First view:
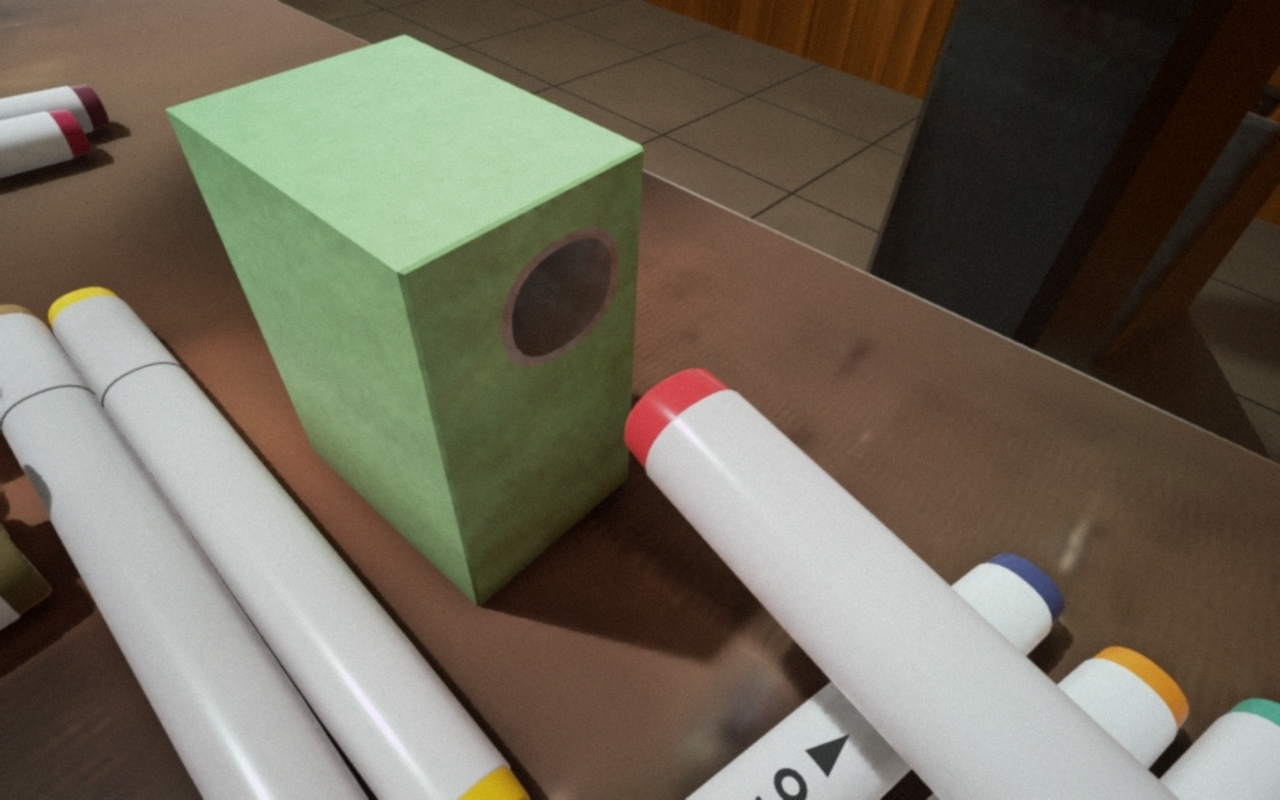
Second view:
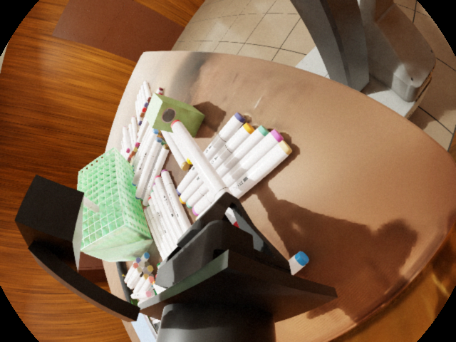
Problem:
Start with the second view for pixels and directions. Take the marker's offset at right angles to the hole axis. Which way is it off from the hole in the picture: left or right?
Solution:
Right
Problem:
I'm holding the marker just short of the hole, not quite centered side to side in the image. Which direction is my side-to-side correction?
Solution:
Leftward.
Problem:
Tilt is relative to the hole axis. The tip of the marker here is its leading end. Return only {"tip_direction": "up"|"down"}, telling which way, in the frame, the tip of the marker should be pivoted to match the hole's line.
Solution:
{"tip_direction": "down"}
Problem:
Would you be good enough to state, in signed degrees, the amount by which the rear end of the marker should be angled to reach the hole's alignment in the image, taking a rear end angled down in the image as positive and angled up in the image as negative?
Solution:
-11°
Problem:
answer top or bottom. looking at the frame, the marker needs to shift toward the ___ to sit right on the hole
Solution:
top
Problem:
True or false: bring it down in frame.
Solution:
False
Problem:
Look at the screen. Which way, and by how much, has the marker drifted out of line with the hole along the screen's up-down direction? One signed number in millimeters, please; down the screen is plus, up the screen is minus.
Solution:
+4.7 mm
